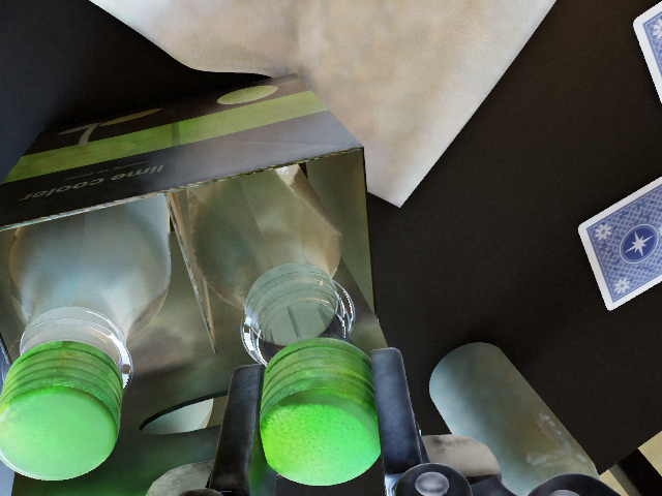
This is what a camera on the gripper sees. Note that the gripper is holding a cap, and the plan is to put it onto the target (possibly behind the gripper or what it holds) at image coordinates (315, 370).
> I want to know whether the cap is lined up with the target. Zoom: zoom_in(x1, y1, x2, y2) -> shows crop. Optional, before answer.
zoom_in(240, 300, 420, 480)
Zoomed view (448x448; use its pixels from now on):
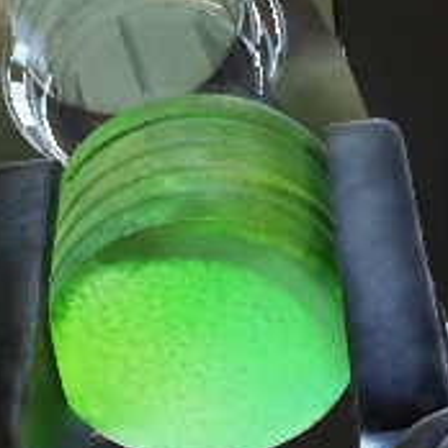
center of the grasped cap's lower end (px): (200, 211)
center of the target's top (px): (188, 176)
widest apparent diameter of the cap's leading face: 292 px
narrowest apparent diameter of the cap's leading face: 233 px
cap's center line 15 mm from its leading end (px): (201, 328)
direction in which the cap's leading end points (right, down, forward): [-0.02, -0.44, 0.90]
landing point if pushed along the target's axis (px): (189, 178)
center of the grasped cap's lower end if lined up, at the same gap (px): (200, 209)
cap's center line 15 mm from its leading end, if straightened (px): (240, 322)

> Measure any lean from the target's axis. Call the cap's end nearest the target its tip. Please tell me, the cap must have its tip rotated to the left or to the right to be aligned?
To the left.

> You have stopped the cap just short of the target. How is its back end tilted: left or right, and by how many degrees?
Left, 12°

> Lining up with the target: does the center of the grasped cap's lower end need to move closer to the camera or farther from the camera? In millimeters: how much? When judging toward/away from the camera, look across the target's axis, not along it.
0 mm

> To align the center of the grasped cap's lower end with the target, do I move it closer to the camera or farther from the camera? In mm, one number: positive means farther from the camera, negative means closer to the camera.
0
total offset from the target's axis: 0 mm
